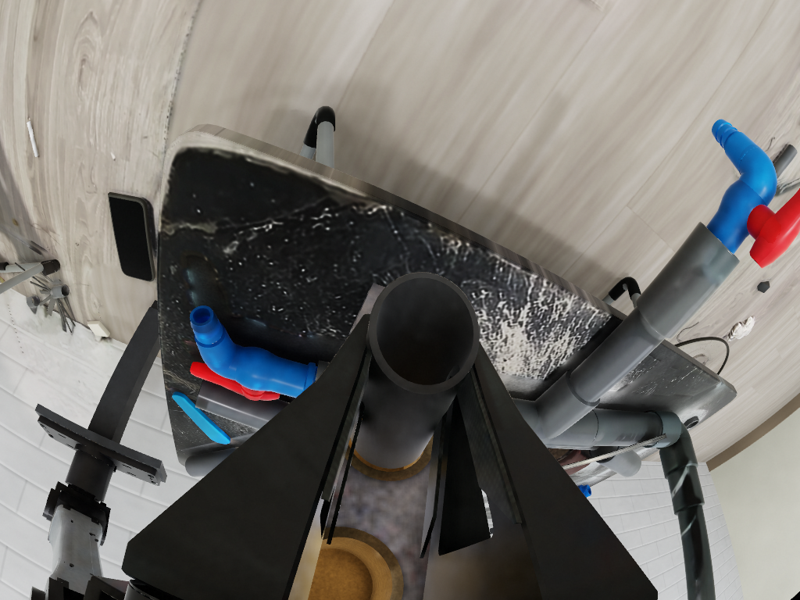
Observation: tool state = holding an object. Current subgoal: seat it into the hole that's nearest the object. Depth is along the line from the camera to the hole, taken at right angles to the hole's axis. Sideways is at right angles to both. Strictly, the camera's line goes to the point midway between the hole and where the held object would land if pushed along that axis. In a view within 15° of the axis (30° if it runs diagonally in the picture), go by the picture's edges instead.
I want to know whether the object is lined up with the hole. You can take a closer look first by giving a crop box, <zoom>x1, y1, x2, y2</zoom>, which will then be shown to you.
<zoom>220, 200, 530, 510</zoom>
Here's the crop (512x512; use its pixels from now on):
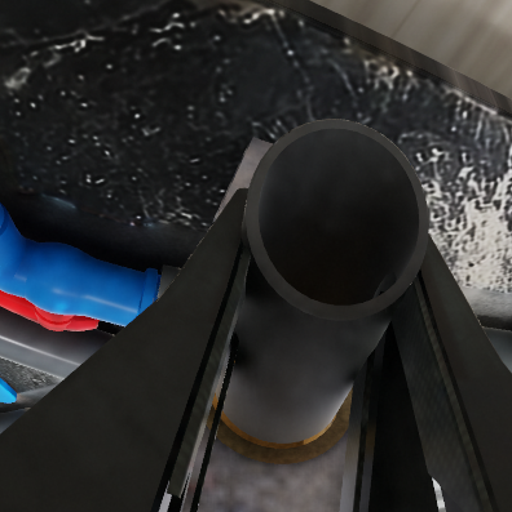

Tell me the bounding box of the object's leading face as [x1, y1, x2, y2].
[214, 331, 340, 443]

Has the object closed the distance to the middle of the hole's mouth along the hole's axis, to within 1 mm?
No

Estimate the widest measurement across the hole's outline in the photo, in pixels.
136 px

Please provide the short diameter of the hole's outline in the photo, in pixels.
117 px

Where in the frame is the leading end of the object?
(278,385)

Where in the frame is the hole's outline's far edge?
(302,336)

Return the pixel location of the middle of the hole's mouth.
(275,385)

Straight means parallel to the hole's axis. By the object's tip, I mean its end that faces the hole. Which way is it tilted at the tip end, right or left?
right

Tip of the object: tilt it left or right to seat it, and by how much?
Left by 4°

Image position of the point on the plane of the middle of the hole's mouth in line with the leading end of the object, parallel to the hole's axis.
(274,392)

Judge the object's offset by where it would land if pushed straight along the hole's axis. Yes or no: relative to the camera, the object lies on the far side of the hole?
No

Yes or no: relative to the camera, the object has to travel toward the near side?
No

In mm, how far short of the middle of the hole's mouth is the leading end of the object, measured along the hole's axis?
4 mm

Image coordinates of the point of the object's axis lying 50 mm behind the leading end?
(335,228)

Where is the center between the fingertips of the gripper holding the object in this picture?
(320,235)

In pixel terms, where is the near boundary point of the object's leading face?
(250,436)

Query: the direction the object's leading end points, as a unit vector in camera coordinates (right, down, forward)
[-0.19, 0.73, 0.66]

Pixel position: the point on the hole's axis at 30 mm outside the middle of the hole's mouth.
(313,313)
